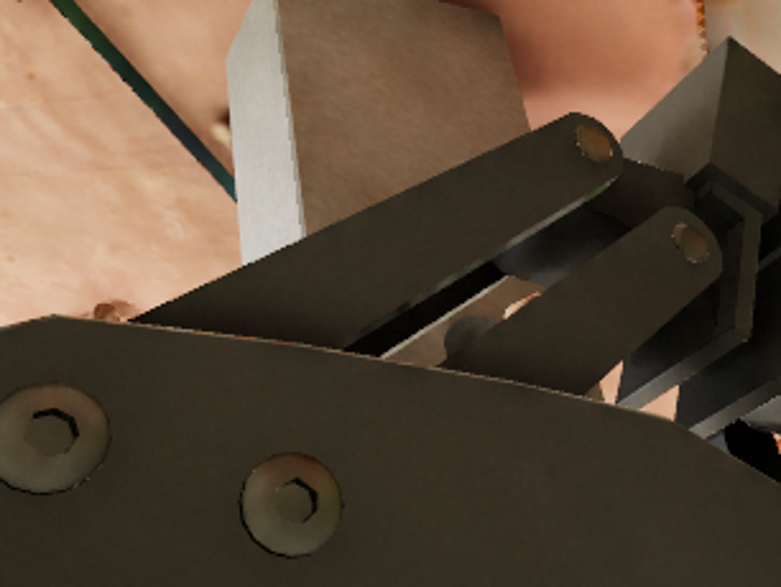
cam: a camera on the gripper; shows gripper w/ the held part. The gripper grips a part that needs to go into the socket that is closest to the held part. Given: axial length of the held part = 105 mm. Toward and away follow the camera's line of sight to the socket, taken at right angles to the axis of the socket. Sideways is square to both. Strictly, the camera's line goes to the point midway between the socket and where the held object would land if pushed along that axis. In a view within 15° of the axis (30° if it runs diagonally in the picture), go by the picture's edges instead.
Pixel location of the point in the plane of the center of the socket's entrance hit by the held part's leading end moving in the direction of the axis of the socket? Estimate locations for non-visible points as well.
(488, 377)
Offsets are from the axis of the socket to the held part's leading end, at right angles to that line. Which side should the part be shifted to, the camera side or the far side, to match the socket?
The far side, 2 mm.
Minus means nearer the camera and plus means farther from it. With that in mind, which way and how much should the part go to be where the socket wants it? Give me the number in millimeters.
+2 mm
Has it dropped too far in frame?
Yes
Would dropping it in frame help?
No
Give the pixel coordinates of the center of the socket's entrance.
(480, 350)
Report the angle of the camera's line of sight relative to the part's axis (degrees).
48 deg
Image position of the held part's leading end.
(530, 338)
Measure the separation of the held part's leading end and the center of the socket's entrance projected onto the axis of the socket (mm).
11 mm
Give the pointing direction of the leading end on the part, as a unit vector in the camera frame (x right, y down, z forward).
[-0.59, 0.60, 0.54]
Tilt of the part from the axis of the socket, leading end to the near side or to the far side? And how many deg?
near side, 7 deg
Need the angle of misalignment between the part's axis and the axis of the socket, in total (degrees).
7 deg
